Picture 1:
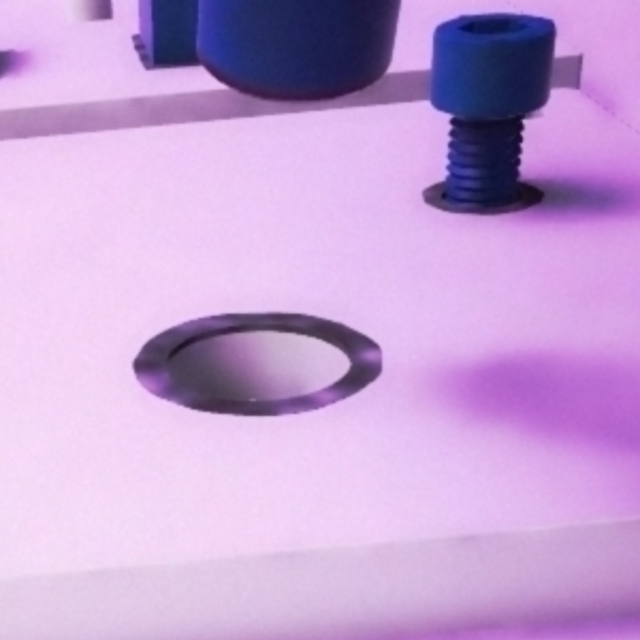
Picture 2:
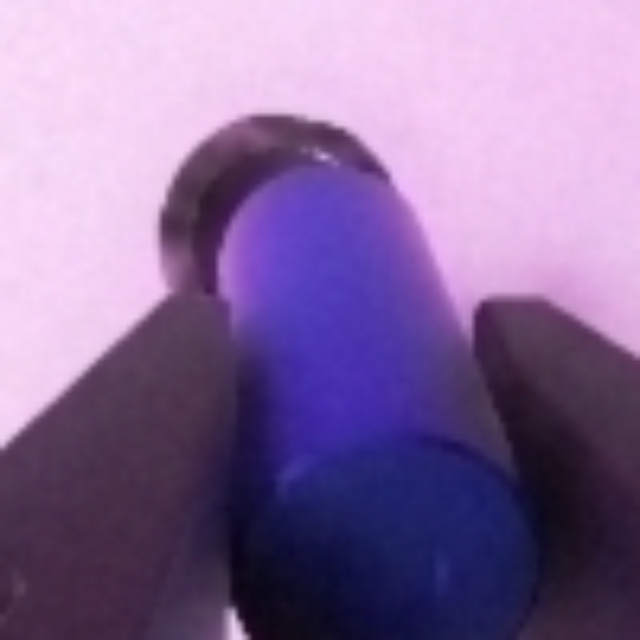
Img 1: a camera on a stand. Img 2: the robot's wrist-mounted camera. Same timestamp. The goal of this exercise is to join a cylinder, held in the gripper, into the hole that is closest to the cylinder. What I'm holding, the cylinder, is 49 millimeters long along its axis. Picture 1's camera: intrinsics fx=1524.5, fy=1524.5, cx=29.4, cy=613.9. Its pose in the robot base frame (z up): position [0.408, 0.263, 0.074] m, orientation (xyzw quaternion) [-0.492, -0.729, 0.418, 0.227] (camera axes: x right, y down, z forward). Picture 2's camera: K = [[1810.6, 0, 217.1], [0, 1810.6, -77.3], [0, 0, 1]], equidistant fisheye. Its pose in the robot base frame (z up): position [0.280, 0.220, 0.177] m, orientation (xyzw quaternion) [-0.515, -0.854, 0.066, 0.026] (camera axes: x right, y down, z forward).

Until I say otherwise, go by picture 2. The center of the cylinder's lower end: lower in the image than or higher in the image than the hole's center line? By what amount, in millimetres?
1 mm lower

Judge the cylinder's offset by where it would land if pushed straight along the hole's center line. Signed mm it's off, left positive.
-3 mm

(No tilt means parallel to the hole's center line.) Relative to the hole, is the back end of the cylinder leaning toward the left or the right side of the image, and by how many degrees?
Toward the right side, 1.7 degrees

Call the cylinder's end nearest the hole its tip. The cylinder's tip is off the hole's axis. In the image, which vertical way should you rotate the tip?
Down

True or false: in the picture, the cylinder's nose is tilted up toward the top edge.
True

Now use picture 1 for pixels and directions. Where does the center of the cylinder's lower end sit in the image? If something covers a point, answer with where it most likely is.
[293, 55]

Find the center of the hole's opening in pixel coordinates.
[257, 360]

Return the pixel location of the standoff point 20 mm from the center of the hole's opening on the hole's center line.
[258, 139]

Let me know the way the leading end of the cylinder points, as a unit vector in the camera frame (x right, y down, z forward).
[0.03, 0.66, 0.75]

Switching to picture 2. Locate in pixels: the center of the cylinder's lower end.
[324, 263]

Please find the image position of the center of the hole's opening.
[283, 240]

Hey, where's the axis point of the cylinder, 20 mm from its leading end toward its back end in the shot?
[344, 362]

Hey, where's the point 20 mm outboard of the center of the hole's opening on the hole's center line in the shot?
[286, 249]

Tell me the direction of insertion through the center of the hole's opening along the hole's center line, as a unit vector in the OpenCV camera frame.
[0.02, 0.14, 0.99]

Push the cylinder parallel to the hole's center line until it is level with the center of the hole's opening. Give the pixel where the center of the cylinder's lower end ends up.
[314, 249]

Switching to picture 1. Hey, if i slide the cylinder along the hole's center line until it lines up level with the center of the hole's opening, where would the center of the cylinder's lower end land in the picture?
[289, 361]

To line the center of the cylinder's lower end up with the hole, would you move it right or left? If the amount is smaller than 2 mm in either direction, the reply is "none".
Left
